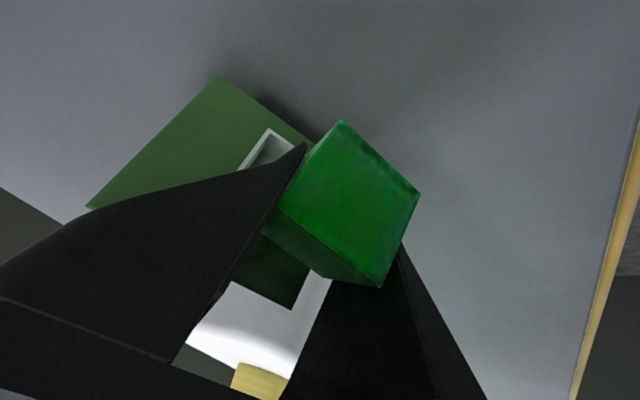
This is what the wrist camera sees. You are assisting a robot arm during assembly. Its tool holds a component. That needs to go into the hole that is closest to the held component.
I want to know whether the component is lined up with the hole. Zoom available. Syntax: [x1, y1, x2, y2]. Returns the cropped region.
[120, 50, 430, 360]
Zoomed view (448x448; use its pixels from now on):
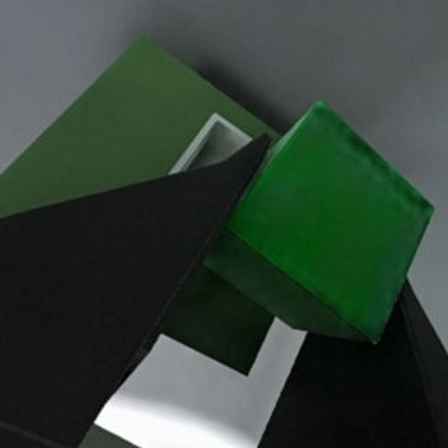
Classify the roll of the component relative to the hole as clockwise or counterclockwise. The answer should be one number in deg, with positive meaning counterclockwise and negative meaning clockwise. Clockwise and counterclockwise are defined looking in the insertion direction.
-6
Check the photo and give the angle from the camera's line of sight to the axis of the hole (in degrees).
24°
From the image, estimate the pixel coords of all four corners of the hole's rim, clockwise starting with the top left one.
(216, 119), (312, 186), (265, 280), (150, 211)
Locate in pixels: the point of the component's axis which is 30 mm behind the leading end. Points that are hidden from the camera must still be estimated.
(325, 223)
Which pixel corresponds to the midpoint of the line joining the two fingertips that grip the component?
(316, 194)
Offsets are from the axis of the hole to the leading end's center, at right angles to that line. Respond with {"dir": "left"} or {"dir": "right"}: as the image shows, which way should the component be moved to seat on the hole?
{"dir": "left"}
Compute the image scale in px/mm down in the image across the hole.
2.9
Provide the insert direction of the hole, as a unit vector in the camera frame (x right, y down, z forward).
[-0.42, 0.24, 0.88]
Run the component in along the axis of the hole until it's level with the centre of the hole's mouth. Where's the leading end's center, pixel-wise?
(271, 244)
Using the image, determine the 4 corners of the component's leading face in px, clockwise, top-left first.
(259, 160), (346, 234), (293, 330), (187, 252)
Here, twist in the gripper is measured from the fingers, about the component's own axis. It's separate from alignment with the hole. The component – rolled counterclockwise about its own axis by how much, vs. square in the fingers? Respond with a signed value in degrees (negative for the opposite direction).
-6
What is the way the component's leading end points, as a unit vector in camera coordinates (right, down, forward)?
[-0.43, 0.21, 0.88]
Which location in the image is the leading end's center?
(275, 242)
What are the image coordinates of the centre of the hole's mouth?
(240, 197)
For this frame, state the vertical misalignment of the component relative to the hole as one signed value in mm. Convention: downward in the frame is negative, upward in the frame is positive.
-14.6 mm
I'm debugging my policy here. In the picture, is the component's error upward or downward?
Downward
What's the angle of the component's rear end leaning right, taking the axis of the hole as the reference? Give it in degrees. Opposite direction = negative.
1
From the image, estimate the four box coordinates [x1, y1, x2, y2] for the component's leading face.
[187, 160, 346, 330]
